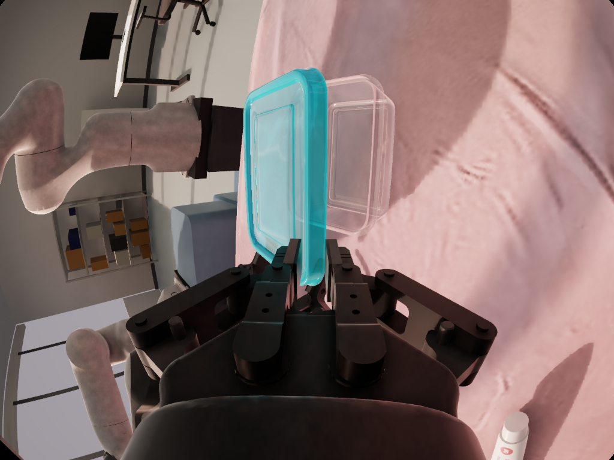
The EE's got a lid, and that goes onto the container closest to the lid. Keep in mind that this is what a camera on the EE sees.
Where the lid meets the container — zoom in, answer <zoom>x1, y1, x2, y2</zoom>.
<zoom>120, 30, 430, 340</zoom>
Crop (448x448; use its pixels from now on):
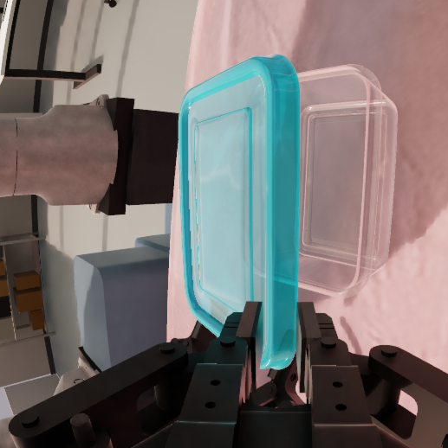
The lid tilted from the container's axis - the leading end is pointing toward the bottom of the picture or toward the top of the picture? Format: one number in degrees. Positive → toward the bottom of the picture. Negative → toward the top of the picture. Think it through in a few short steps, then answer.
Leading end at (233, 211)
10 mm back along its center line: (215, 212)
If it were straight, that would be at (218, 211)
The difference has a component of 1.0 px toward the bottom of the picture
At about 2.0 px/mm, that's 1.0 / 2.0 = 0.5 mm
Its rear end leans asin(0.5 / 10) = 3° that way, so its leading end points toward the top of the picture
Answer: -3
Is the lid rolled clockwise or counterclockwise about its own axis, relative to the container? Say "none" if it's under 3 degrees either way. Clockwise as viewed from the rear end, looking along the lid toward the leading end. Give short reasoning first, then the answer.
Across its leading end, its midline runs from (232, 71) to (237, 340)
Matched to the container, that would run from (232, 72) to (237, 341)
So it's rolled about 0°
Answer: none
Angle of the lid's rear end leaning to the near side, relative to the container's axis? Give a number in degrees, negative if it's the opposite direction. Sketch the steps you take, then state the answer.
If it were straight, the lid would be seen about 50° from end-on
It's seen about 63° from end-on
Its rear end leans 63 - 50 = 13° to the far side, so its leading end points to the near side
Answer: -13
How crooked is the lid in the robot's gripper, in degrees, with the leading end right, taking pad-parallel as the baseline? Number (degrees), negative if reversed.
55
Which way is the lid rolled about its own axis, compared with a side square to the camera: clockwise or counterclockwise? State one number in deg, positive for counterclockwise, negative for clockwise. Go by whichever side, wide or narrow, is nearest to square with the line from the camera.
-7
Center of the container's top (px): (295, 177)
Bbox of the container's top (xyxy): [238, 61, 370, 302]
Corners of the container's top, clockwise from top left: (244, 84), (370, 61), (356, 302), (238, 269)
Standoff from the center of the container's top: 51.3 mm
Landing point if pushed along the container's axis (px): (298, 209)
